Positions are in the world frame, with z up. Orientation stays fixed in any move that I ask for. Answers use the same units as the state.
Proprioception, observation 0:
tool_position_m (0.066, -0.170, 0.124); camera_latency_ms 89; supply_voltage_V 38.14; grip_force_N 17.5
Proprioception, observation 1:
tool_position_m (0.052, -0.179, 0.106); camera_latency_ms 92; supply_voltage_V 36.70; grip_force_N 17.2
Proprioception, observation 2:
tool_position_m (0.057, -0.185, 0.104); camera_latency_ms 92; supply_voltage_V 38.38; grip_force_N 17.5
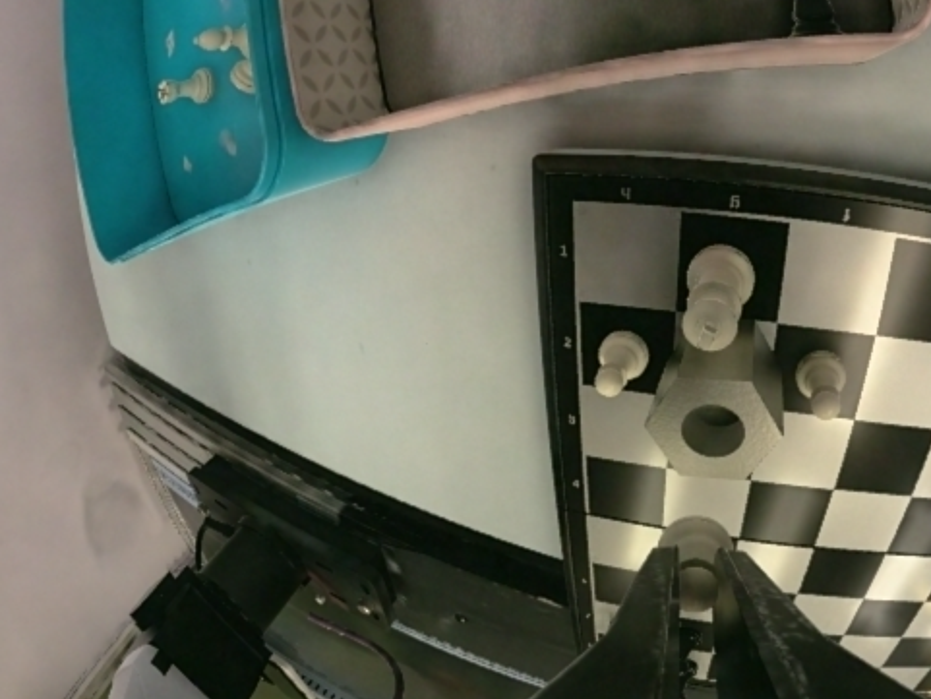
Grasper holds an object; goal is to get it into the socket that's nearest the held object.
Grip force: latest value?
17.5 N
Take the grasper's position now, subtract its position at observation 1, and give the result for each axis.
(0.005, -0.006, -0.002)
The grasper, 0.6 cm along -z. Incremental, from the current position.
(0.000, 0.000, -0.006)
